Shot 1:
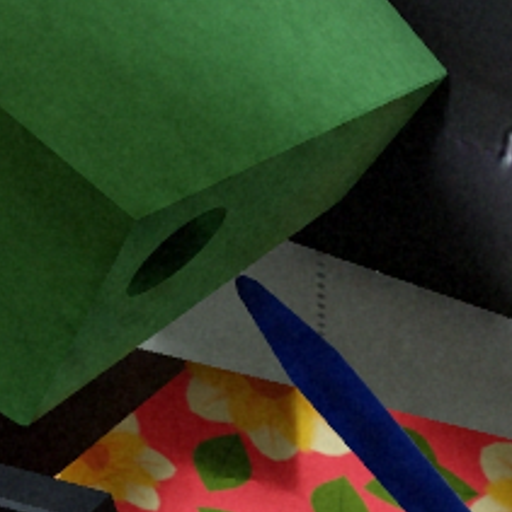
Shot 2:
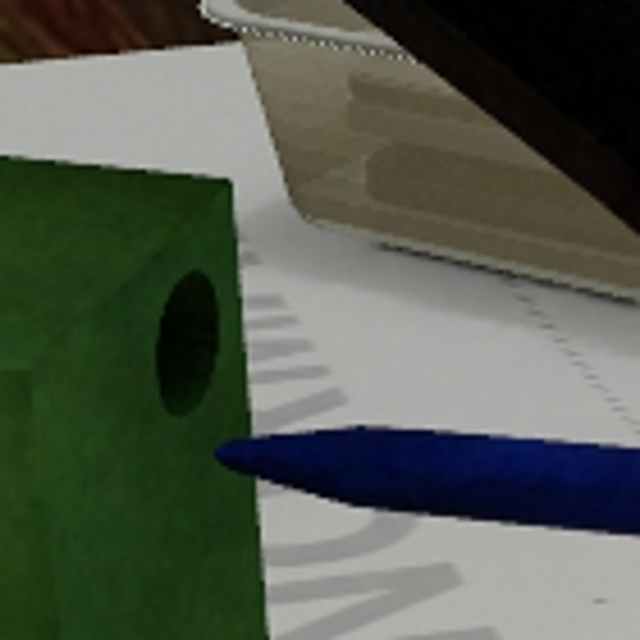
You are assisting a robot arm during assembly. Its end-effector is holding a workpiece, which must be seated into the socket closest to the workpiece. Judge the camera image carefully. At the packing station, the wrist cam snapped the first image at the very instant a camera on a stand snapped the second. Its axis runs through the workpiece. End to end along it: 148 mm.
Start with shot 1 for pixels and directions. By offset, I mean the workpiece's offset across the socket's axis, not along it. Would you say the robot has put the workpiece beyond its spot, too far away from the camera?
Yes

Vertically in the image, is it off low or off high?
High

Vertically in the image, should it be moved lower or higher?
Lower

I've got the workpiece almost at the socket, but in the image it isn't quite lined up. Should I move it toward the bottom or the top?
bottom

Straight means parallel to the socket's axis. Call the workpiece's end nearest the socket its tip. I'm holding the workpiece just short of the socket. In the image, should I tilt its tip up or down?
Down
